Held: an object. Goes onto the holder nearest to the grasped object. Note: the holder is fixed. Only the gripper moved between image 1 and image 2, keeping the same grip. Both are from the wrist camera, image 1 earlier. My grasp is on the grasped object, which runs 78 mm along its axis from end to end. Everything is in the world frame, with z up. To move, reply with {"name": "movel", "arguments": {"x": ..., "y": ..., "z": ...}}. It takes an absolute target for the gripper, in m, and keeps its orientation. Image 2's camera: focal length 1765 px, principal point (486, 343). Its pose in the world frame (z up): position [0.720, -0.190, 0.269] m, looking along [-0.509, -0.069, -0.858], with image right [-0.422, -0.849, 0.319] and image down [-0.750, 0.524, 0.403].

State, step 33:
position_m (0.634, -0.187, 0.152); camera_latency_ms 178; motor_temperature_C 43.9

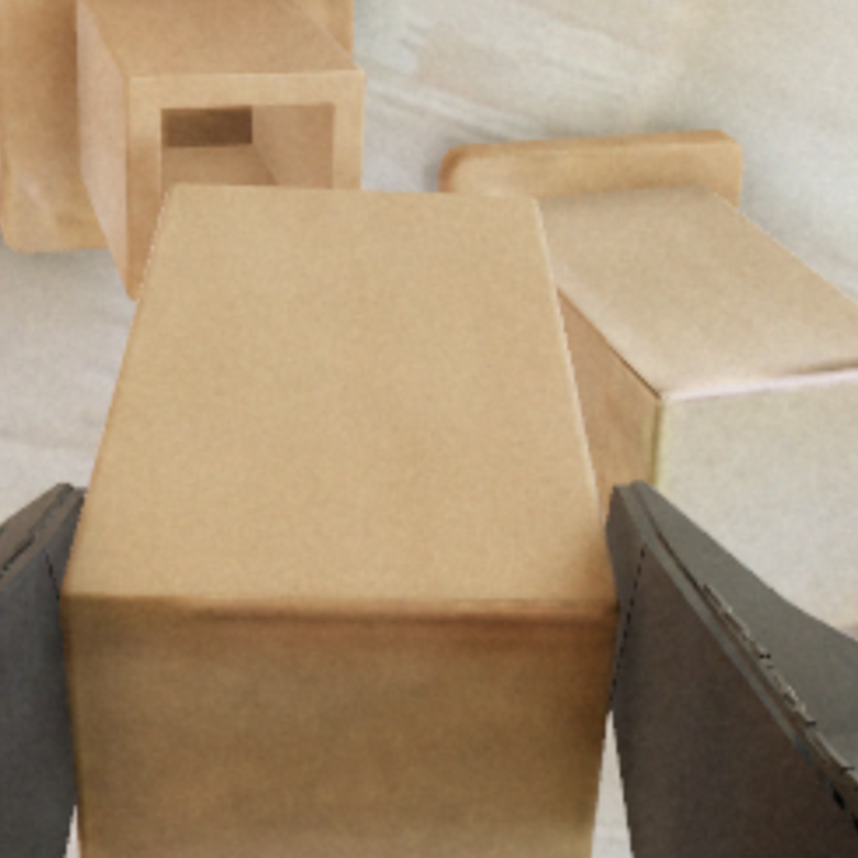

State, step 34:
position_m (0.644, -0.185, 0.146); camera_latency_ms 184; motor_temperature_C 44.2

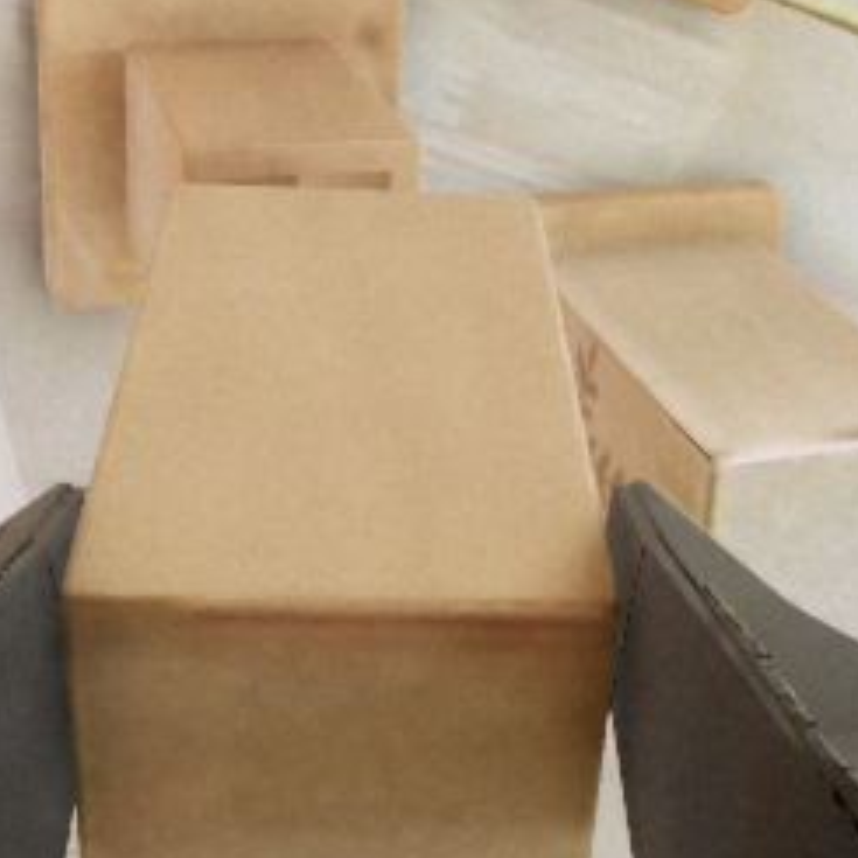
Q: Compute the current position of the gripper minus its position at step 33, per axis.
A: (0.010, 0.002, -0.006)
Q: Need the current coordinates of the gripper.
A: (0.644, -0.185, 0.146)
